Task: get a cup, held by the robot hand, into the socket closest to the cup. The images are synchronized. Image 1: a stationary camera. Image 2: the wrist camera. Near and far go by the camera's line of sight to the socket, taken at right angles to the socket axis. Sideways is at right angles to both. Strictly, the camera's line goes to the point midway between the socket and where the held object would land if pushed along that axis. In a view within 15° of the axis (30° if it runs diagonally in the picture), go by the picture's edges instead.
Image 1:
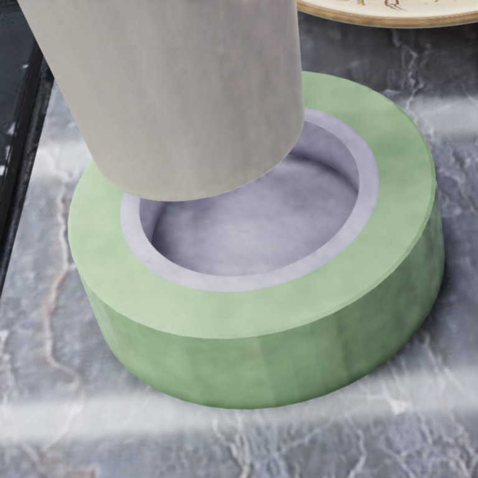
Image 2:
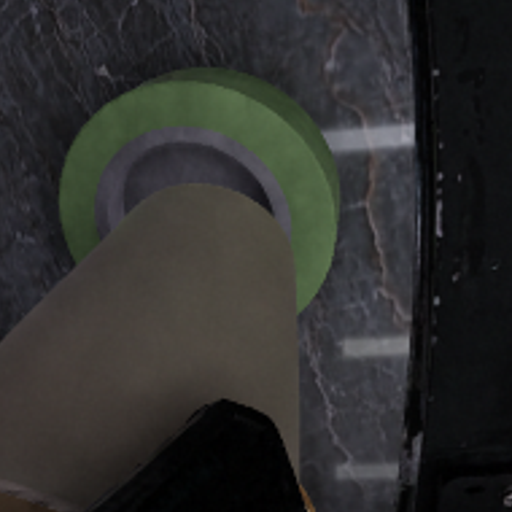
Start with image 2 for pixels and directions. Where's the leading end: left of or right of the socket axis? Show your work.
Leading end at [206, 259], socket at [188, 225]
Gap along the axis ≈ 18.0 mm
Pushed straight in, it lands at [218, 238]
Its miss has a component of 32.0 px right
Scale that way ≈ 2.72 px/mm
Offset = 32.0 / 2.72 = 11.8 mm
=> right
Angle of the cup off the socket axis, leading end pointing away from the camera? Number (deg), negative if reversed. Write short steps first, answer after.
If it were straight, the cup would be seen about 31° from end-on
It's seen about 36° from end-on
Its back end leans 36 - 31 = 5° farther from the camera, so its leading end points closer to the camera
=> -5
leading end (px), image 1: [200, 138]
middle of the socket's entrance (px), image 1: [248, 192]
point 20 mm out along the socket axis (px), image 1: [235, 142]
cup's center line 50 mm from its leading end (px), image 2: [167, 356]
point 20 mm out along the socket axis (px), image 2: [172, 248]
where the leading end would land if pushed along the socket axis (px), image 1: [212, 182]
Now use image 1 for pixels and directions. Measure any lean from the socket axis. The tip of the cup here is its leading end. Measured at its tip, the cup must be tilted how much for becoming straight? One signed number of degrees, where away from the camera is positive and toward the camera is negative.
+7°
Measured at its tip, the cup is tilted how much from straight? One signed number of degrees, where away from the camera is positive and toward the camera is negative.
-7°
